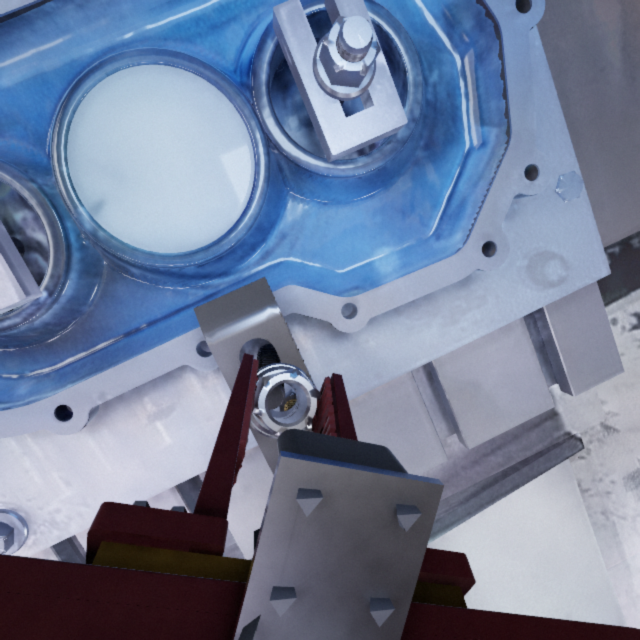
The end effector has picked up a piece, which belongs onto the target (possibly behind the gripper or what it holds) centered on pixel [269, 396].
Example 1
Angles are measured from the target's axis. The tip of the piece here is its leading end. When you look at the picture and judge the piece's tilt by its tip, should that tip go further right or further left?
The tip should go further right.
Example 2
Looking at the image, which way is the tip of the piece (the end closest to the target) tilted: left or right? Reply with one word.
left
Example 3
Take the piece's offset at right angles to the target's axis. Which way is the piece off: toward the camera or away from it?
Toward the camera, 2.0 mm.
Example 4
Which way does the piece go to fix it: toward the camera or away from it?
Away from the camera, 2.0 mm.
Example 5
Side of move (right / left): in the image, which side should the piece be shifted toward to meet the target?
Left
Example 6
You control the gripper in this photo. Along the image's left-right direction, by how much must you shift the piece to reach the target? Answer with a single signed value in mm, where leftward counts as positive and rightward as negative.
+4.4 mm
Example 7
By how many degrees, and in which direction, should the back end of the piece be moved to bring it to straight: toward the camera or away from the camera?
16°, away from the camera
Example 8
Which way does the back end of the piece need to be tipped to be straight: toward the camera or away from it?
The back end needs to be tipped away from the camera.
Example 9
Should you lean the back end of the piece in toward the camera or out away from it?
away
